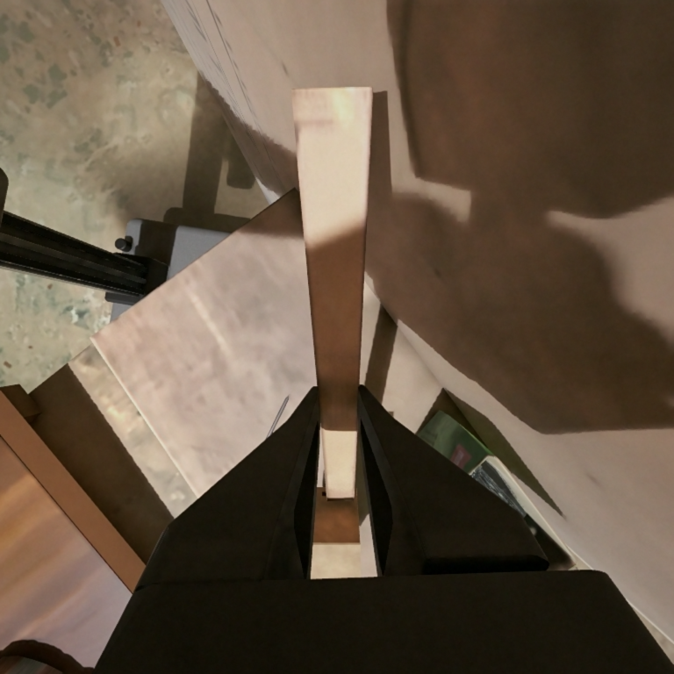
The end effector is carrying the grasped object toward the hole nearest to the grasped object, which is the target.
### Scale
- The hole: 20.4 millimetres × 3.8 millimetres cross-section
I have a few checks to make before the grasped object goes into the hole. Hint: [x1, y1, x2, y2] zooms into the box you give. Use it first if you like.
[270, 380, 400, 510]
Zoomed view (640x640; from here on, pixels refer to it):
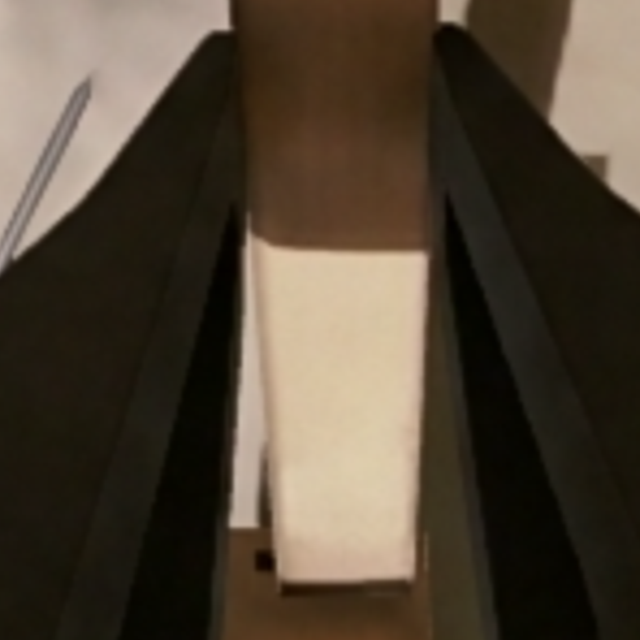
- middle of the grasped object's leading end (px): [346, 590]
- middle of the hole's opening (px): [321, 561]
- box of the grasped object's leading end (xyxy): [279, 581, 413, 599]
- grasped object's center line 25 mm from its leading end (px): [344, 500]
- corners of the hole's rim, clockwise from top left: [252, 550], [390, 549], [391, 572], [250, 572]
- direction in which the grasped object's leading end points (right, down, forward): [0.02, 0.82, 0.57]
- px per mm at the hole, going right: 6.8
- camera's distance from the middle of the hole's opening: 21.5 cm
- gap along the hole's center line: 3.4 mm
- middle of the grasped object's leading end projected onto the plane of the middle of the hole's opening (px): [346, 609]
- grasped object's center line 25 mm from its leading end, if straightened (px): [341, 440]
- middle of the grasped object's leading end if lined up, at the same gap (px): [320, 542]

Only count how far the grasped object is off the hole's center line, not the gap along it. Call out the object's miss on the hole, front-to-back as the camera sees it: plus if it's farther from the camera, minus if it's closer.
-8.2 mm

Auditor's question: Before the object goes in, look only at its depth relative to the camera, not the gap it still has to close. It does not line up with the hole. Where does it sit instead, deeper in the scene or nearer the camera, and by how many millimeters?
Nearer the camera, 8.2 mm

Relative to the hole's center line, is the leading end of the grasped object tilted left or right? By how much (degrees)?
0 deg

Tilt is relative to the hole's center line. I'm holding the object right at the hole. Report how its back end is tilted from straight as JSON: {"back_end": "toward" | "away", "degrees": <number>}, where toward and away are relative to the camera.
{"back_end": "toward", "degrees": 20}

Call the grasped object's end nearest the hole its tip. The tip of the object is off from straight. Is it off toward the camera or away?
away
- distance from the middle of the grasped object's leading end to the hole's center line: 8.9 mm
